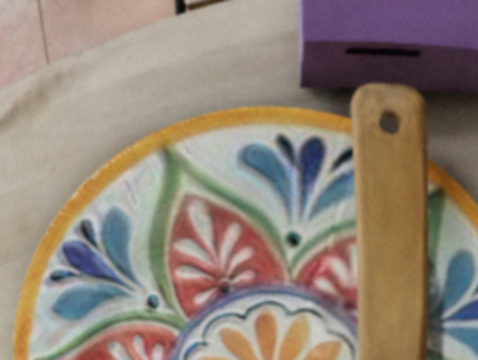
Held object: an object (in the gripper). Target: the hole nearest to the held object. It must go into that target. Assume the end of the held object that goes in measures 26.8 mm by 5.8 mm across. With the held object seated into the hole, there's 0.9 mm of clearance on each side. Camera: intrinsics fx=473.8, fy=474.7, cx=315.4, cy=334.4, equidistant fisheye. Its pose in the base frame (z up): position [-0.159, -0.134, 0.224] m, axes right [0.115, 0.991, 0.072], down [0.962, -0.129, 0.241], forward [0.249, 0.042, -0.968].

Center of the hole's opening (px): (384, 51)
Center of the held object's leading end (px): (387, 86)
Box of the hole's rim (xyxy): [344, 47, 424, 57]
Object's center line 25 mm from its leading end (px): (389, 150)
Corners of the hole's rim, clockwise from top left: (346, 47), (424, 50), (419, 57), (344, 54)
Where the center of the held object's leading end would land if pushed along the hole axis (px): (385, 49)
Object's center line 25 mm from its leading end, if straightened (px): (390, 153)
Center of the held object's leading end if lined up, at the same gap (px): (386, 88)
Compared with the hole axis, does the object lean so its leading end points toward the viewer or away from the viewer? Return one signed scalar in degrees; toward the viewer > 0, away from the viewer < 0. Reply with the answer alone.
-8
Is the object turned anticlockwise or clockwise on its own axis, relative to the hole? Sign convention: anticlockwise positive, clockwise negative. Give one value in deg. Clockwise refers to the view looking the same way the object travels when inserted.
2
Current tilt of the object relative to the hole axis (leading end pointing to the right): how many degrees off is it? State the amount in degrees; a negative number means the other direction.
1
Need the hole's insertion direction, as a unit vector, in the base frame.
[-1.00, 0.08, 0.00]
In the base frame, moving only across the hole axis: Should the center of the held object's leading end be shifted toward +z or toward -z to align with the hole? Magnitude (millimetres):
2.7 mm -z
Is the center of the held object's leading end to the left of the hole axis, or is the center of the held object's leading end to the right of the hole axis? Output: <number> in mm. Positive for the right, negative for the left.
0.4
